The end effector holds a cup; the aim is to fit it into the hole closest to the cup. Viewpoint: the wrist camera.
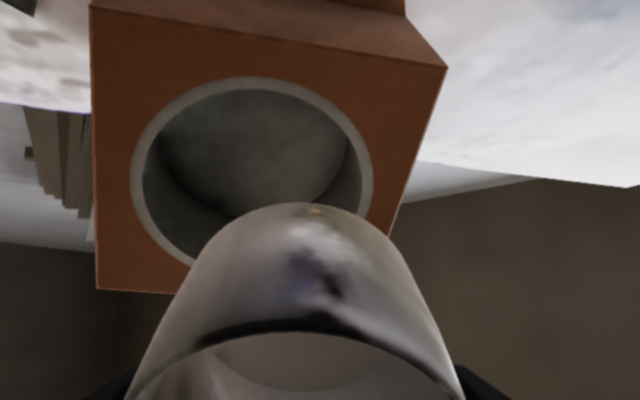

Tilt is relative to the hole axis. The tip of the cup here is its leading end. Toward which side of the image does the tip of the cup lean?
Right
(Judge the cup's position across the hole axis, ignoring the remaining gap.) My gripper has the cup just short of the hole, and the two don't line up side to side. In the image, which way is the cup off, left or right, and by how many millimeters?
Right, 10.6 mm
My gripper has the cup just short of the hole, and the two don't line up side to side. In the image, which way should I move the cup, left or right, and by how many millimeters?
Left, 10.6 mm
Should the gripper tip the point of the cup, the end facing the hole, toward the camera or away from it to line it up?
Toward the camera
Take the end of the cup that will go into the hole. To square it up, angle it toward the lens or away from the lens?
Toward the lens
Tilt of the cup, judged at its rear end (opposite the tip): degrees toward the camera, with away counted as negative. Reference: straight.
11°
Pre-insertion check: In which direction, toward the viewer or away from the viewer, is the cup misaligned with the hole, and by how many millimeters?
Away from the viewer, 8.8 mm
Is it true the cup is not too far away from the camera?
No
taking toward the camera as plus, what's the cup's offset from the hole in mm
-8.8 mm
